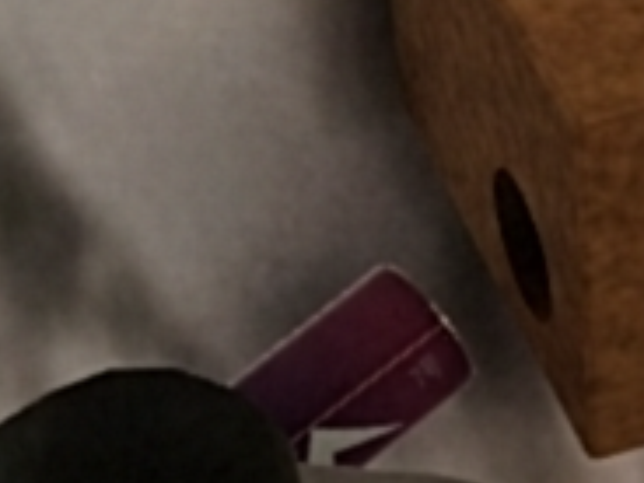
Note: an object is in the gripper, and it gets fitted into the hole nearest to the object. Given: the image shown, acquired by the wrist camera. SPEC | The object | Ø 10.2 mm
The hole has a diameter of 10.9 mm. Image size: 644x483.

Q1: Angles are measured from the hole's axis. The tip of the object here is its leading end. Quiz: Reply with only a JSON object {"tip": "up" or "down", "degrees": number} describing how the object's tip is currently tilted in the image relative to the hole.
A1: {"tip": "up", "degrees": 22}
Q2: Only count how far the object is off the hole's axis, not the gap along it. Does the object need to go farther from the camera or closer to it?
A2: Closer to the camera, by 8.2 mm.
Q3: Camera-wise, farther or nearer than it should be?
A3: Farther
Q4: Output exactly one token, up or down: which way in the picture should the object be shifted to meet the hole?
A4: up
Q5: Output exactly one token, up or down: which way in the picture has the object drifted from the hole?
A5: down
